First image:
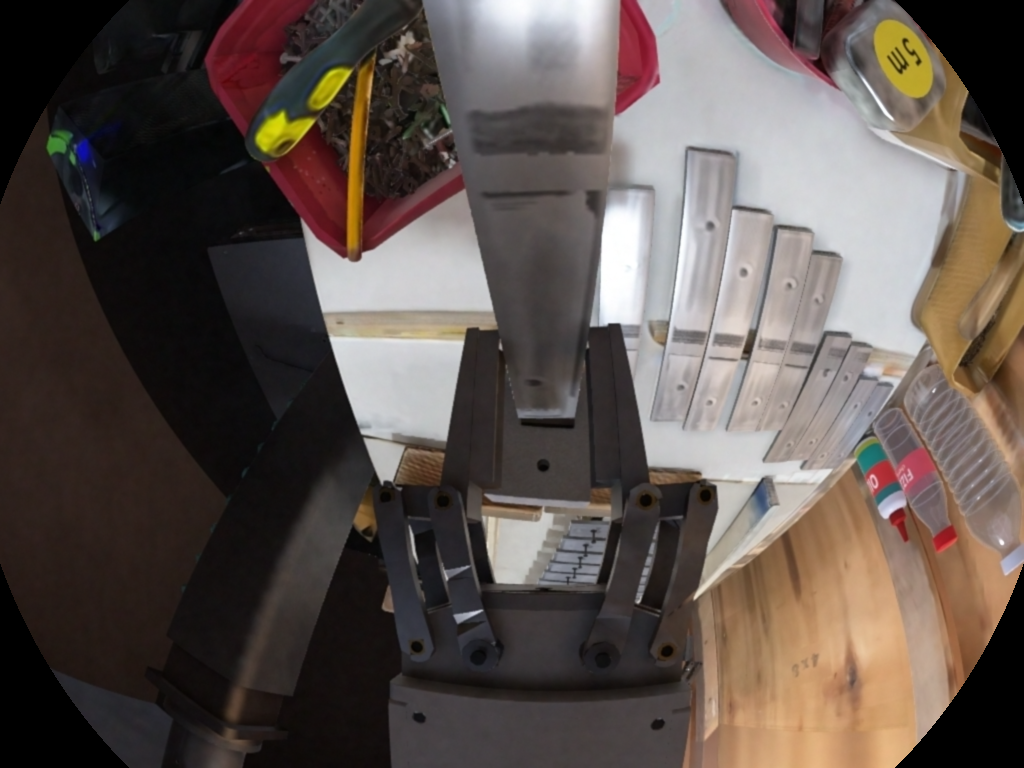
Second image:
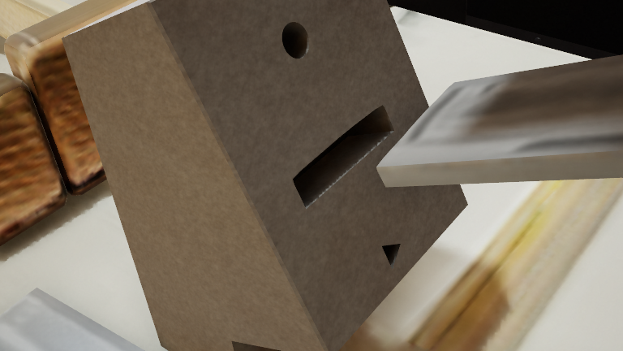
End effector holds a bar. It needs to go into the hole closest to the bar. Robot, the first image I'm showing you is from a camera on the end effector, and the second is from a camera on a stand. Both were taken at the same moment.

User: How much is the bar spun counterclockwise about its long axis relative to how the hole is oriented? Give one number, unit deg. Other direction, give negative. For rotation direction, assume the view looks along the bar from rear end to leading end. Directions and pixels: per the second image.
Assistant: 5

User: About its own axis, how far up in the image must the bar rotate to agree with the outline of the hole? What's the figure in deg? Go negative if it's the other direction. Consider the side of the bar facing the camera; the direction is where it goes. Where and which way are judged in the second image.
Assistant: 5

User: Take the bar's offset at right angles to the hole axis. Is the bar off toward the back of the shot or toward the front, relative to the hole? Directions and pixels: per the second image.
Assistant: Toward the front

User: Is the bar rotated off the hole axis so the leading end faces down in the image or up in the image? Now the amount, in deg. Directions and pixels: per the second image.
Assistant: 0 degrees
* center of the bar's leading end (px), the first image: [546, 413]
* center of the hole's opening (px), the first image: [546, 421]
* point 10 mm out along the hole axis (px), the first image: [546, 416]
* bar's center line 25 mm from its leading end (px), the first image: [545, 397]
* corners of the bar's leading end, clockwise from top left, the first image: [518, 410], [574, 409], [574, 417], [517, 418]
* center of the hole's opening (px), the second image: [346, 152]
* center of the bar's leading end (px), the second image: [421, 130]
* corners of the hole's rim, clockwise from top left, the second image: [290, 177], [382, 101], [394, 130], [306, 209]
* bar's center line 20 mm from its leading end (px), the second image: [505, 121]
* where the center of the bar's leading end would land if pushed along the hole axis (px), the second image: [339, 140]
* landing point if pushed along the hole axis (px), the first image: [546, 426]
